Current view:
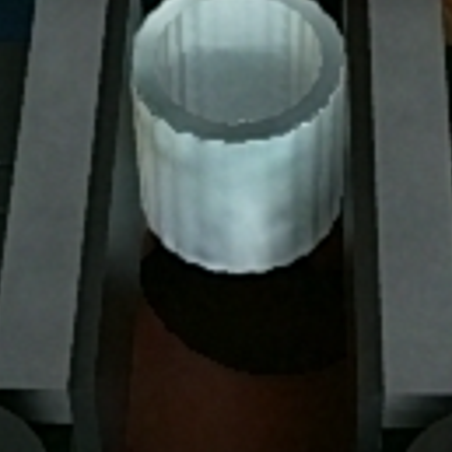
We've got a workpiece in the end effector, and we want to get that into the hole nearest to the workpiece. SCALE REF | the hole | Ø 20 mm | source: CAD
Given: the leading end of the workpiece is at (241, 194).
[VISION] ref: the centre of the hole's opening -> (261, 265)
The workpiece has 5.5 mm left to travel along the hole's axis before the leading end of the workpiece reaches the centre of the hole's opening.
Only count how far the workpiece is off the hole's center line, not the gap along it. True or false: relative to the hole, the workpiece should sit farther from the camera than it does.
False
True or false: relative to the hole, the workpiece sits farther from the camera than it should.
True
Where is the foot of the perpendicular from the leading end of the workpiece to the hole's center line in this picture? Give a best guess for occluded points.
(276, 225)
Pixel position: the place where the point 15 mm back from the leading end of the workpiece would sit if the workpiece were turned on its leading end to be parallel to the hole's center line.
(284, 74)
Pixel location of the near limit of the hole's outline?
(224, 366)
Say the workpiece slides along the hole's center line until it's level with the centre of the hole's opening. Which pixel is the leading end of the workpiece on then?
(227, 234)
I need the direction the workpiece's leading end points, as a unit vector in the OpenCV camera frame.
[0.04, 0.64, 0.77]
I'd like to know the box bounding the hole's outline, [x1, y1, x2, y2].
[134, 161, 385, 376]
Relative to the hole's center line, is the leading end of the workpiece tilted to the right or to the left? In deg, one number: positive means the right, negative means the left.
12.4
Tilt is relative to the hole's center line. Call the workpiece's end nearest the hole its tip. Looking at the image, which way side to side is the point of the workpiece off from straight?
Right
